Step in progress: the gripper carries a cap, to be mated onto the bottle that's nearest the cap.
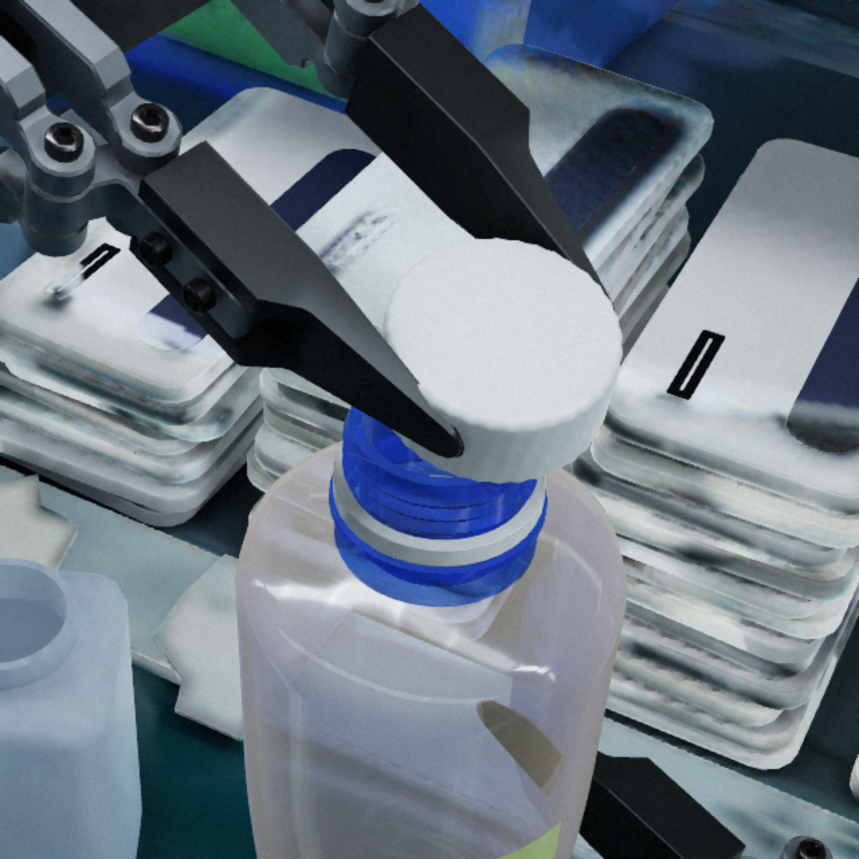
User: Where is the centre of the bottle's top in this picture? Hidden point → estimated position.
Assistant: (444, 418)
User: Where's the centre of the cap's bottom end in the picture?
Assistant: (491, 386)
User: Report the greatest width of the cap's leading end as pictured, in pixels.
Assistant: 234 px
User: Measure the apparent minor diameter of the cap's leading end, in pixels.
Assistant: 187 px
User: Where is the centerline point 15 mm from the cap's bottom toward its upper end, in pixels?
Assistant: (504, 328)
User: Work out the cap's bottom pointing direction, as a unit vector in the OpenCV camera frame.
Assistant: [-0.11, 0.56, 0.82]
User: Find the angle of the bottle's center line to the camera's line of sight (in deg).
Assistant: 48 deg
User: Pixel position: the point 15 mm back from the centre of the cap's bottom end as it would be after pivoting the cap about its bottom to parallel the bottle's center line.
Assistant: (499, 312)
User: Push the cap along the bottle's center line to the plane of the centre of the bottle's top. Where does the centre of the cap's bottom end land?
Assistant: (488, 413)
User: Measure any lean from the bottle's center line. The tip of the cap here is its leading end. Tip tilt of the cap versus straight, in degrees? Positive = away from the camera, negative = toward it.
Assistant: +13°
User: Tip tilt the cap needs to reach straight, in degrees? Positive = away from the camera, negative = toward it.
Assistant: -13°
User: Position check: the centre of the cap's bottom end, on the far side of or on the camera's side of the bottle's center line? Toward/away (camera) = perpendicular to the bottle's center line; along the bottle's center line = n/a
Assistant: Far side
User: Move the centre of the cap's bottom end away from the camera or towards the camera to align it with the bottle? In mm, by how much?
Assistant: Towards, 2.3 mm
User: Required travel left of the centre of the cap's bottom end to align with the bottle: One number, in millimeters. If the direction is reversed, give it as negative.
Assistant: 7.0
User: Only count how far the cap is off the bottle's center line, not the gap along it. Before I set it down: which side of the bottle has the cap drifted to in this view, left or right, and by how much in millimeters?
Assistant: Right, 7.0 millimeters
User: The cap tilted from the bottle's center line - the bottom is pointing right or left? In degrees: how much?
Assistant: Left, 4 deg
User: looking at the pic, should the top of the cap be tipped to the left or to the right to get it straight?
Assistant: left
